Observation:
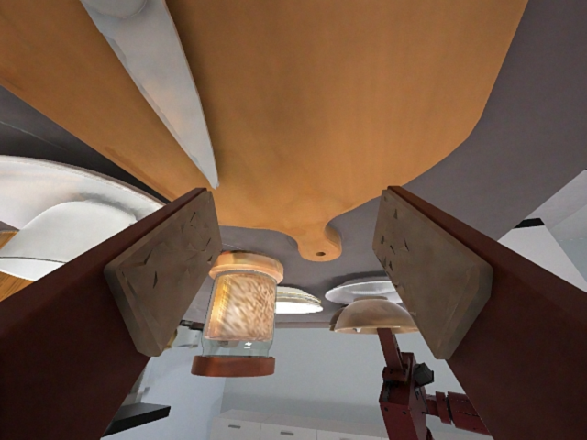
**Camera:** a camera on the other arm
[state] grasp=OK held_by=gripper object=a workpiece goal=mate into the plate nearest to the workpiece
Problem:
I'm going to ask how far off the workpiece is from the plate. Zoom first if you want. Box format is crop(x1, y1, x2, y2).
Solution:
crop(270, 200, 480, 410)
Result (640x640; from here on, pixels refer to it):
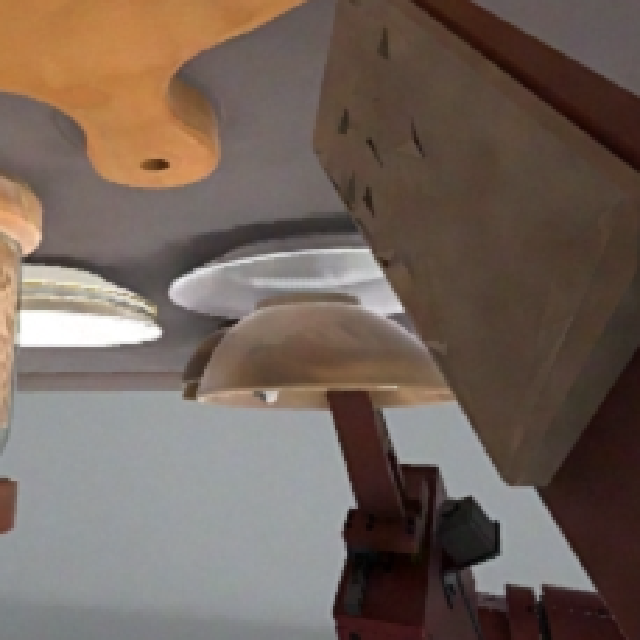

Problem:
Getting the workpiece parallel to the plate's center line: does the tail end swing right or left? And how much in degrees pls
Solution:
0°

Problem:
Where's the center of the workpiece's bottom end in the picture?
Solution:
[306, 304]

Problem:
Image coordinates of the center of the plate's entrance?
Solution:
[319, 292]

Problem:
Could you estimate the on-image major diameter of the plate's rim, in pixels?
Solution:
312 px

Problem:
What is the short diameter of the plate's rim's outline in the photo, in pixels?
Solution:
65 px

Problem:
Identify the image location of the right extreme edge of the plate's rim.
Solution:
[484, 283]

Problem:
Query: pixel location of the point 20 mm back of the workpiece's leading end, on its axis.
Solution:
[312, 342]

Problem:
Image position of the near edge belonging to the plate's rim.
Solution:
[314, 253]

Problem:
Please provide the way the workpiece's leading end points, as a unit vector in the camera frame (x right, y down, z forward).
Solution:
[0.02, -0.84, 0.54]

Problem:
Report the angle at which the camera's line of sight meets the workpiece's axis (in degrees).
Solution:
79°

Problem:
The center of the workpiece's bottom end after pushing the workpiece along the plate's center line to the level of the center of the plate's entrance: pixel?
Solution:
[303, 288]

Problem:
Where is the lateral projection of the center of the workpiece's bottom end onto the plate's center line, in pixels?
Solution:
[322, 307]

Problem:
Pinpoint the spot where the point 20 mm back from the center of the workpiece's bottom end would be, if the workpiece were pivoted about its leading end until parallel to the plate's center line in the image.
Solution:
[312, 342]
